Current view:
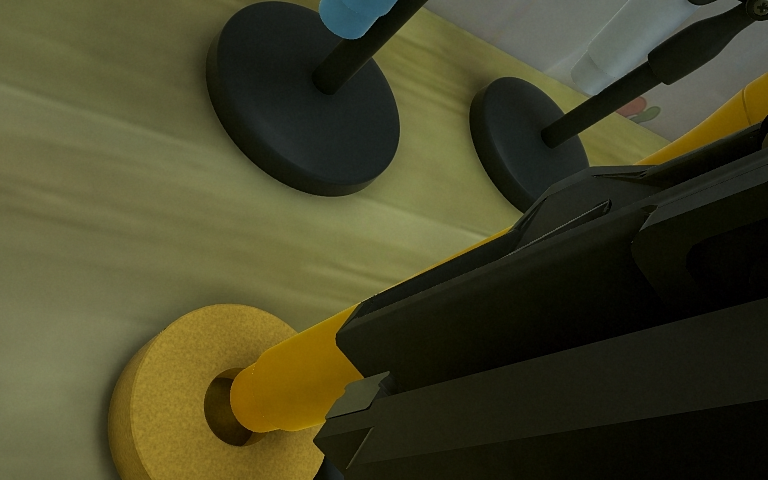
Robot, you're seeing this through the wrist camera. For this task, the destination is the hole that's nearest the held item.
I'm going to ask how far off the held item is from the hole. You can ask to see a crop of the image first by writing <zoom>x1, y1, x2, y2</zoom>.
<zoom>150, 230, 400, 480</zoom>
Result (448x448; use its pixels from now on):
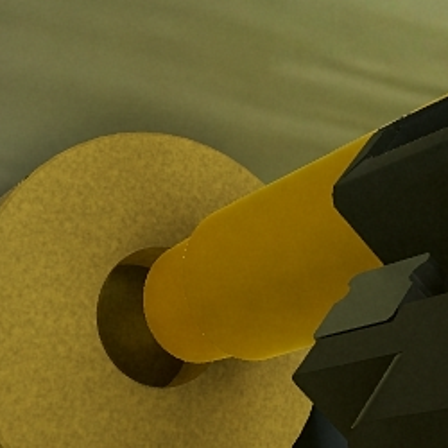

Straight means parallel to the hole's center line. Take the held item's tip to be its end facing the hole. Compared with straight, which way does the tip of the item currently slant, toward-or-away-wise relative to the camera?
Toward the camera

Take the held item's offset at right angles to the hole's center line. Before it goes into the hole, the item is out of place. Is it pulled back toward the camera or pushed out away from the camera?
Pushed out

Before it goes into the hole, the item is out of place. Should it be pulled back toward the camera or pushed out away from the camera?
Pulled back
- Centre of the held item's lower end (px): (192,303)
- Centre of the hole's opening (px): (163,315)
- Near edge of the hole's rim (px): (101,343)
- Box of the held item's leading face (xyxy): [141, 245, 241, 363]
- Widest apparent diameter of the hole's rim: 142 px
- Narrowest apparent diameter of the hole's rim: 128 px
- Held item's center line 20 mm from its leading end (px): (250,280)
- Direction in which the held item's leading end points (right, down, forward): [-0.69, 0.38, 0.62]
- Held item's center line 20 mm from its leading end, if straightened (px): (239,282)
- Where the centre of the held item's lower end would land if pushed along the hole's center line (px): (182,308)
